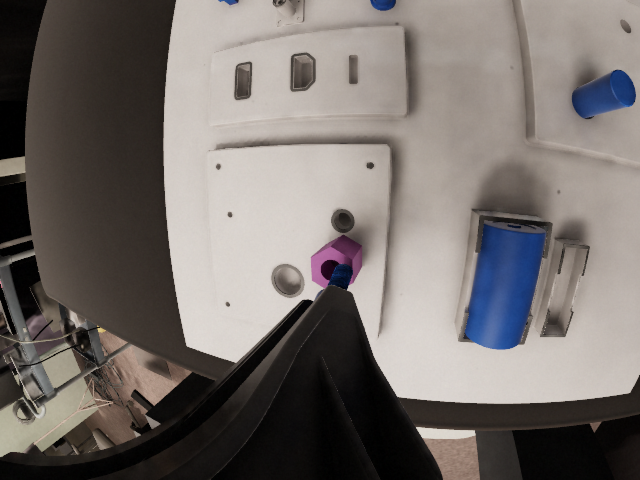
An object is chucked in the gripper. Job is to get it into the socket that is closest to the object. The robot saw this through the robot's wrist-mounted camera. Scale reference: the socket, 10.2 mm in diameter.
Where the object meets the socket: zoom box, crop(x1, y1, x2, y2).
crop(300, 220, 400, 320)
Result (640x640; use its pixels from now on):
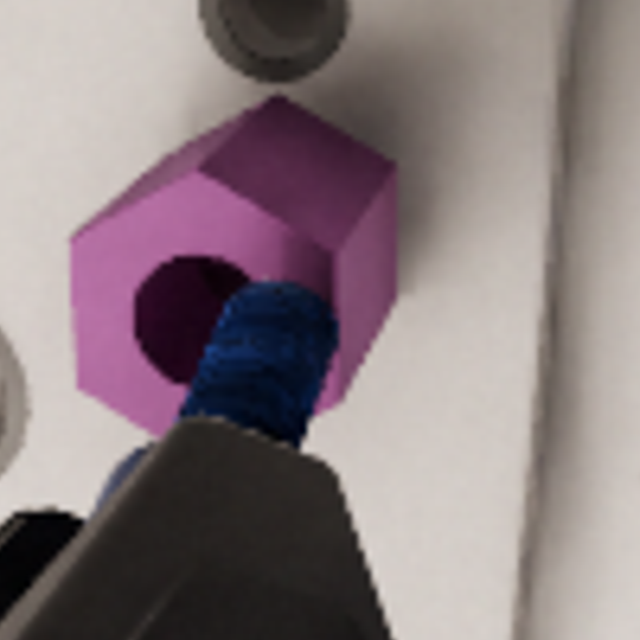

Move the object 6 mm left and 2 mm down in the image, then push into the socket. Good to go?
Not yet. Swing the object's rear end 16.1° up in the image, pivoting on its leading end. Then make that move, and push it straight in.
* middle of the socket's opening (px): [201, 323]
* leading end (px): [282, 324]
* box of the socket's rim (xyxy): [132, 254, 271, 391]
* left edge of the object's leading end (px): [225, 319]
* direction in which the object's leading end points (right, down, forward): [0.29, -0.49, 0.82]
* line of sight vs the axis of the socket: 24.5°
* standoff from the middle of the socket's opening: 3 mm
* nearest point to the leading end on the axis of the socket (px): [191, 336]
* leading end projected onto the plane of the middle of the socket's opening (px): [291, 312]
